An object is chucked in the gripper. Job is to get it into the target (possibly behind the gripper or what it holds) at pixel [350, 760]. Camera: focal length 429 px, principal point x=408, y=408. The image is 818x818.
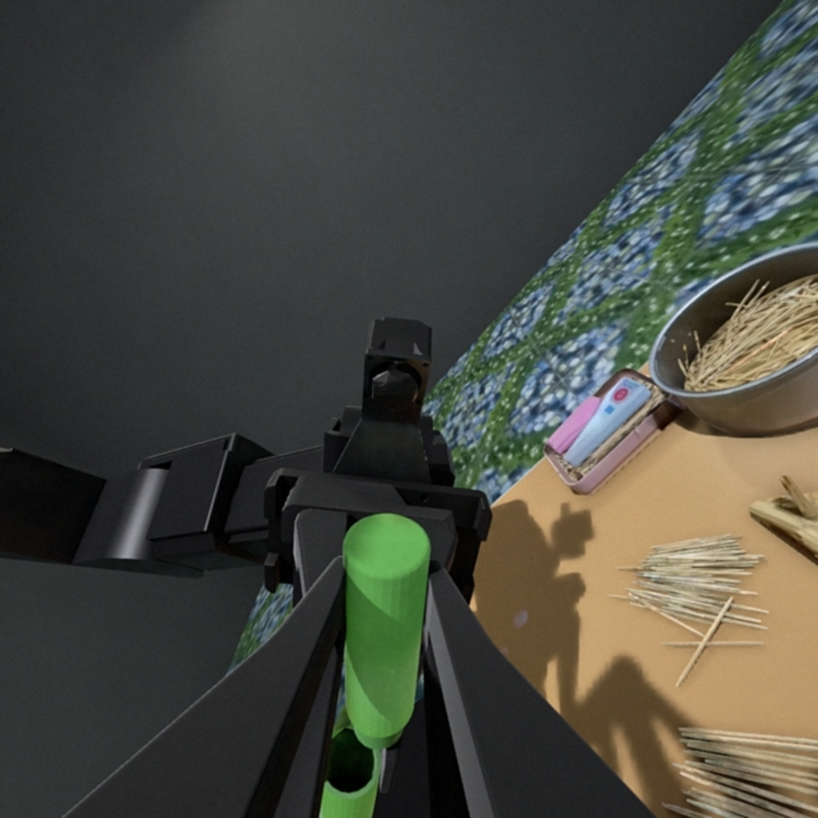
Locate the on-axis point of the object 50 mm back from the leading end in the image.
x=384, y=599
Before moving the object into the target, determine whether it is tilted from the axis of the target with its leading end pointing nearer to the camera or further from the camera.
Further
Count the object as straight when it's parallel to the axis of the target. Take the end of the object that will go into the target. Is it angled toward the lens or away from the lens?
Away from the lens
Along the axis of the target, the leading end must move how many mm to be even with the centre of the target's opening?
17.5 mm
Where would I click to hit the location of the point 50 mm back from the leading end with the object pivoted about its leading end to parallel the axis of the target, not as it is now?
x=401, y=590
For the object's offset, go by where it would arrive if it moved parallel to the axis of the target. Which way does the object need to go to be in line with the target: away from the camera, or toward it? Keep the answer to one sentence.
It needs to go toward the camera.
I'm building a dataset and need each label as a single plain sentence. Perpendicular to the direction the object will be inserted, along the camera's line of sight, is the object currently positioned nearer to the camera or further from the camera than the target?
It is positioned further from the camera.
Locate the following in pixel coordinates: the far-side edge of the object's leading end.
x=382, y=693
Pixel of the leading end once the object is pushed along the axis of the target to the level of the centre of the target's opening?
x=372, y=756
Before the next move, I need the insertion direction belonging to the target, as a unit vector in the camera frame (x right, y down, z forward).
[-0.13, 0.91, 0.39]
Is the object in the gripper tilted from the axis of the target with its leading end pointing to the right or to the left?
Right
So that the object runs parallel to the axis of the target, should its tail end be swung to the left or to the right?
Right
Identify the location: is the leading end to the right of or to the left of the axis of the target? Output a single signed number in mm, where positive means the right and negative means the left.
6.6
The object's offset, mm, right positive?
6.6 mm
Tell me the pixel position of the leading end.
x=379, y=720
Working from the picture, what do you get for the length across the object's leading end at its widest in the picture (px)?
57 px
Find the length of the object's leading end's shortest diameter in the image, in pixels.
51 px
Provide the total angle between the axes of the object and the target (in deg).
6°
